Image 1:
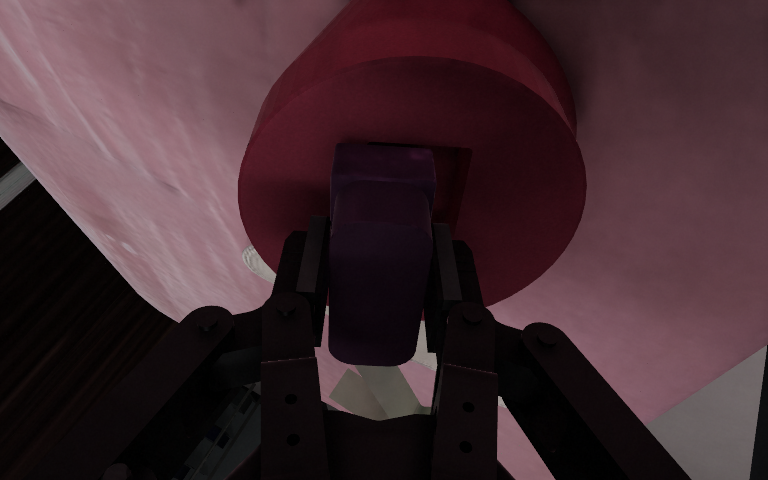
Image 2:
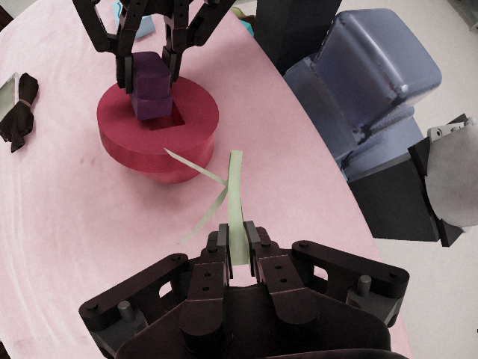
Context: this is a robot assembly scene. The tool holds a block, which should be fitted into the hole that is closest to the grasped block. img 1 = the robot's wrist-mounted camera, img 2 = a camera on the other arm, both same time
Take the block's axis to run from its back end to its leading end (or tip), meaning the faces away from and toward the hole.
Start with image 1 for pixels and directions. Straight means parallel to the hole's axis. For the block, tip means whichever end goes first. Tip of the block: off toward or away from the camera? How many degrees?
Away, 6.1°

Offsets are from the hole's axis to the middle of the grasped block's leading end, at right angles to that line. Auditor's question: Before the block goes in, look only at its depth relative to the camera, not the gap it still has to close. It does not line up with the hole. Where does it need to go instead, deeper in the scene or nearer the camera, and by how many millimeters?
Deeper in the scene, 4.2 mm

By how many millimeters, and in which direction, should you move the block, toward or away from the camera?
4.2 mm away from the camera
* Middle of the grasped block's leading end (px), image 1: [377, 224]
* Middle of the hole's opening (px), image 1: [410, 219]
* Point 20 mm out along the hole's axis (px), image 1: [411, 258]
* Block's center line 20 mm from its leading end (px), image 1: [377, 261]
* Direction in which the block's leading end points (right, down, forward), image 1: [0.00, -0.62, 0.78]
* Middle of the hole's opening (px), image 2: [158, 105]
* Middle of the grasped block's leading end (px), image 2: [146, 99]
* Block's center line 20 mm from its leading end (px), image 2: [147, 81]
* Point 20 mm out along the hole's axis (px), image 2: [160, 89]
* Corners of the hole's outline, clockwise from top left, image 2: [135, 88], [166, 84], [185, 124], [150, 131]
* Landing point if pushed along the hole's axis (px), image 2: [146, 104]
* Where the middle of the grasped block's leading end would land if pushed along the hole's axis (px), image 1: [378, 211]

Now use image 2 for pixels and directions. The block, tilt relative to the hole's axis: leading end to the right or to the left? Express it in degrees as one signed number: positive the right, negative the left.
+1.5

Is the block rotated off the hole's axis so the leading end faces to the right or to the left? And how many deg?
Right, 1.5°

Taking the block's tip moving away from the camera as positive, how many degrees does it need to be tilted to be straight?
5.9°

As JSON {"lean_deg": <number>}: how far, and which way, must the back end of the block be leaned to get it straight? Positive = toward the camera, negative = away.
{"lean_deg": 5.9}
